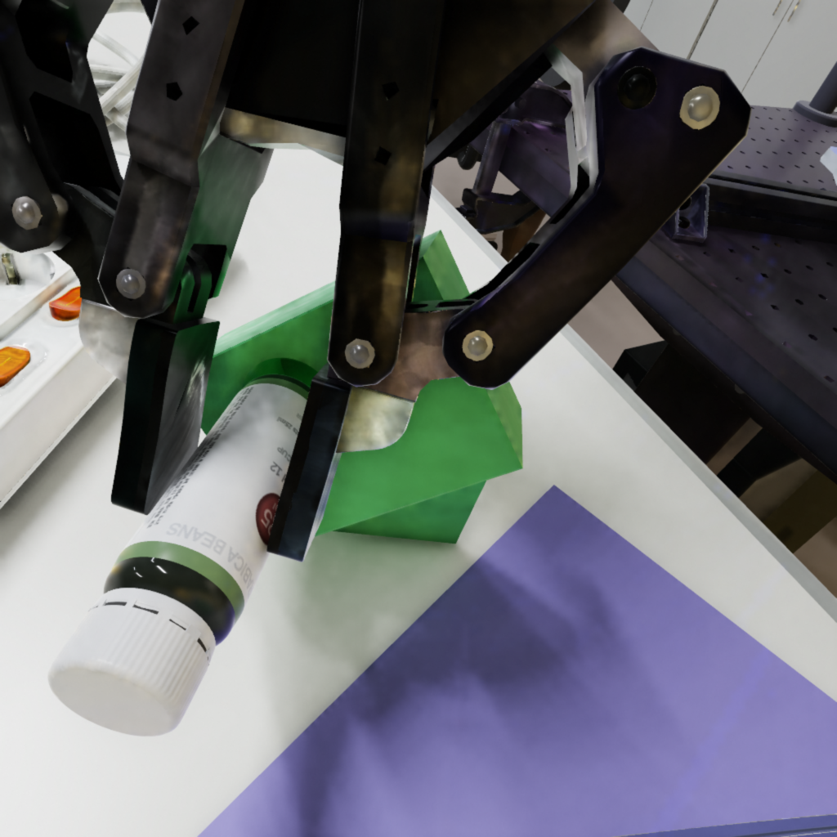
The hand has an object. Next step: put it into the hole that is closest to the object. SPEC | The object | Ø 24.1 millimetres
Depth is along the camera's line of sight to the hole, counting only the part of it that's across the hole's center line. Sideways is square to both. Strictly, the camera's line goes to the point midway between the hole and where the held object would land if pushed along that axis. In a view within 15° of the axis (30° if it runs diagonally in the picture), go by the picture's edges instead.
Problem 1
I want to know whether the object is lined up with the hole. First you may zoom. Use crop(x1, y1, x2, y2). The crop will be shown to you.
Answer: crop(20, 280, 430, 690)
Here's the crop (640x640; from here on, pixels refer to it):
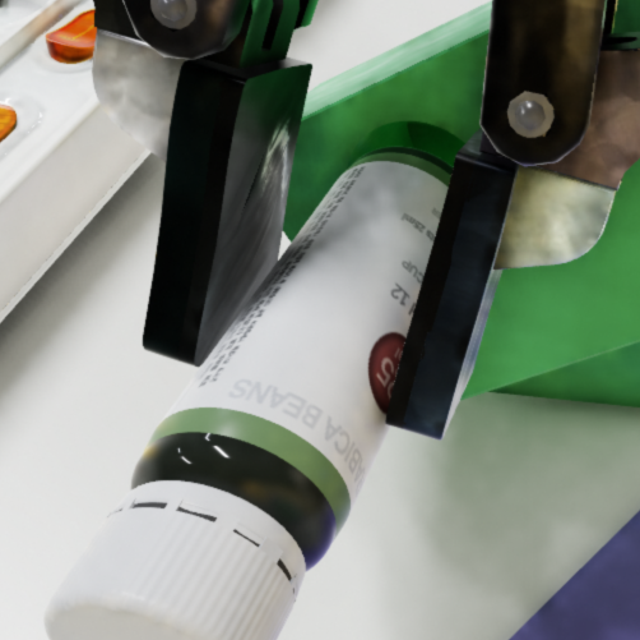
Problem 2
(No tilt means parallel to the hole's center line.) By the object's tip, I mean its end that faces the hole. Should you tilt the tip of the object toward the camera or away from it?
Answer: away
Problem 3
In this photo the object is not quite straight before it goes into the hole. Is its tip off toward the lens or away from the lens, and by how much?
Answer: Toward the lens, 8°
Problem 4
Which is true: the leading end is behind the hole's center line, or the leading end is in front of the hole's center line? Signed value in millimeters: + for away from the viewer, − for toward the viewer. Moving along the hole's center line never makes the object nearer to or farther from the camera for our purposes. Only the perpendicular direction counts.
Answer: 0.5
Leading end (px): (415, 200)
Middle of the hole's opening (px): (419, 192)
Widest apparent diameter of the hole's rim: 156 px
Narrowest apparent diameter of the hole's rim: 129 px
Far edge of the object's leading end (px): (384, 239)
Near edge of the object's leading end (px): (450, 157)
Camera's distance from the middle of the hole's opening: 15.9 cm
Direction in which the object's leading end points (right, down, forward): [0.16, -0.58, 0.80]
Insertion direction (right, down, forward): [0.14, -0.45, 0.88]
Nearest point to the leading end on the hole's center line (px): (416, 197)
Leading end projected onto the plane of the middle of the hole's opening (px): (419, 196)
